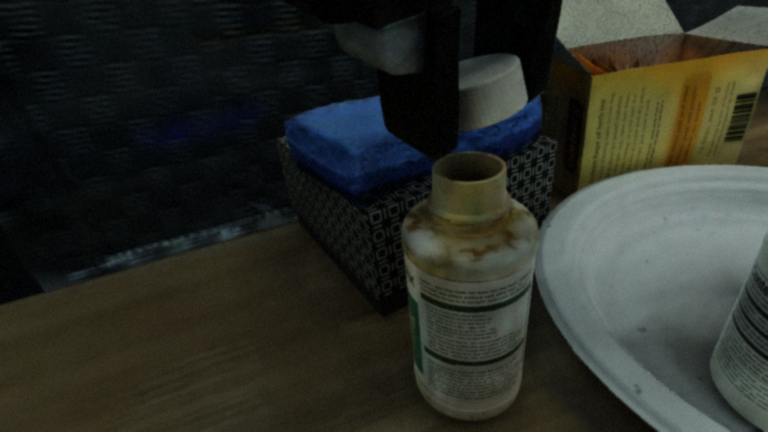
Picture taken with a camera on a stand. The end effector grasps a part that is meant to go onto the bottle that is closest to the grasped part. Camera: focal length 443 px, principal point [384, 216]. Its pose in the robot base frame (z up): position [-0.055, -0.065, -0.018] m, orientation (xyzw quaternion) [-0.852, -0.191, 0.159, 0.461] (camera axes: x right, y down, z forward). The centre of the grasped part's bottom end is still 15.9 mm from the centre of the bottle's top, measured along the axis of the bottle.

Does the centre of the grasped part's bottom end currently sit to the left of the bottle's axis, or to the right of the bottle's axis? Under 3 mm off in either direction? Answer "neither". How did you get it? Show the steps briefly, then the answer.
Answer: Bottom at [476, 111], bottle at [468, 165]
Gap along the axis ≈ 15.9 mm
Pushed straight on, it lands at [475, 164]
Its miss has a component of 6.7 px to the right
Scale that way ≈ 3.51 px/mm
Offset = 6.7 / 3.51 = 1.9 mm
Answer: neither
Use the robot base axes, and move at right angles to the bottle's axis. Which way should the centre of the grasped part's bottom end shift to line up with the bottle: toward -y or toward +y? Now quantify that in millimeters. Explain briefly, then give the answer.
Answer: Move to the right ≈ -1.9 mm, along [0.95, 0.32, 0.00]
Move away from the viewer ≈ -1.1 mm, along [-0.32, 0.95, 0.00]
y: -1.9 × 0.32 + -1.1 × 0.95 = -1.7 mm
Answer: 1.7 mm -y
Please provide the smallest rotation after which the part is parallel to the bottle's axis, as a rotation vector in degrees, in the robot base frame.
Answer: [-5, 12, 0]
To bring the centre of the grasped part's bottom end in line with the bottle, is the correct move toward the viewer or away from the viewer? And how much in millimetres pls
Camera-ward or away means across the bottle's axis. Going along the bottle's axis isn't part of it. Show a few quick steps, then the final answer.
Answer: Bottom at [476, 111], bottle at [468, 165]
Gap along the axis ≈ 15.9 mm
Pushed straight on, it lands at [475, 164]
Its miss has a component of 1.6 px away from the viewer
Scale that way ≈ 1.5 px/mm
Offset = 1.6 / 1.5 = 1.1 mm
Answer: 1.1 mm toward
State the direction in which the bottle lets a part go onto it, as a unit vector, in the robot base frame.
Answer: [0.00, 0.00, -1.00]
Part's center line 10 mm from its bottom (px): [468, 75]
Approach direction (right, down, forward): [0.09, 0.85, 0.52]
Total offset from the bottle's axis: 2.2 mm
